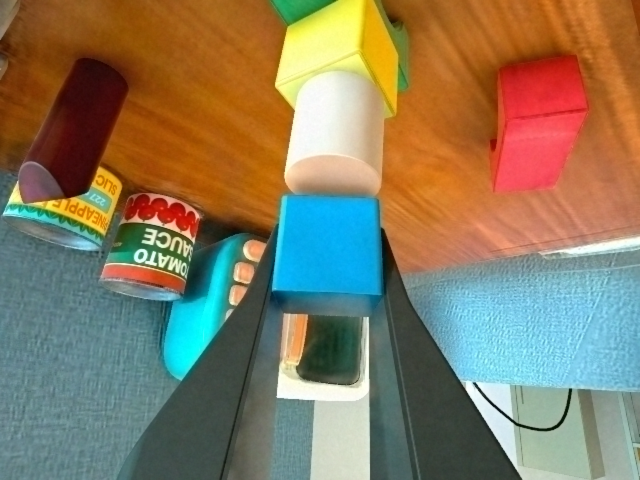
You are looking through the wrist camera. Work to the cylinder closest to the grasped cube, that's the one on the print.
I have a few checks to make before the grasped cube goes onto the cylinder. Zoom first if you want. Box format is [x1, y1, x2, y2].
[260, 140, 490, 370]
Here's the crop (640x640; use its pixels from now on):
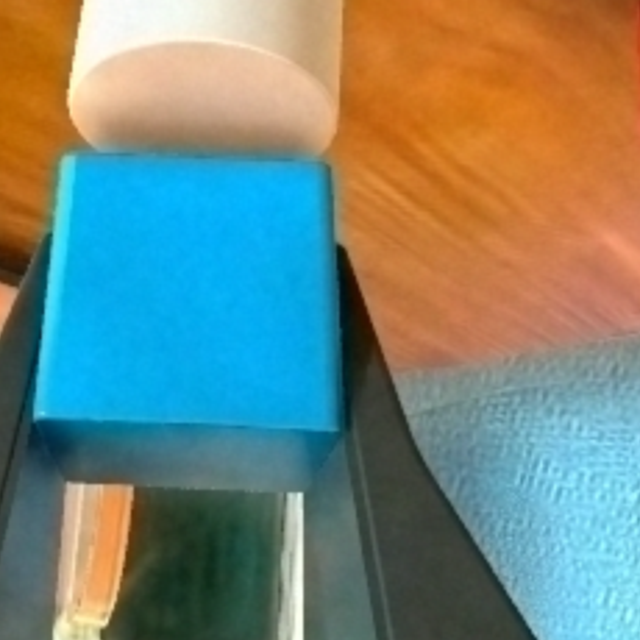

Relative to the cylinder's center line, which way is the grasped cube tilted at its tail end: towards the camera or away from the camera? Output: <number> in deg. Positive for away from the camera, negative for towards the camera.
-1

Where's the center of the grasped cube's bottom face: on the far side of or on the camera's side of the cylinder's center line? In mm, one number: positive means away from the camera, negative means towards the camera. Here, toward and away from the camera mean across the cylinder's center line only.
14.6

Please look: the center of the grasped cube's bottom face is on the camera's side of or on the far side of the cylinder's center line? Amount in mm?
far side, 14.6 mm
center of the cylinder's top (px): [201, 122]
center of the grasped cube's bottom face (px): [193, 217]
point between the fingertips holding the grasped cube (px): [202, 273]
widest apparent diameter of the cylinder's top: 270 px
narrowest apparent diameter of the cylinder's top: 145 px
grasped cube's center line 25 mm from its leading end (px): [185, 423]
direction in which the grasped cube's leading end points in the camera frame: [0.04, -0.91, 0.40]
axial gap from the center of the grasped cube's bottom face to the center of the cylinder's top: 3.9 mm
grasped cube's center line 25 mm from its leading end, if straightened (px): [172, 423]
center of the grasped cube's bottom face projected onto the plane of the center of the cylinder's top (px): [196, 187]
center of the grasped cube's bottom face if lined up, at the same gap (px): [197, 155]
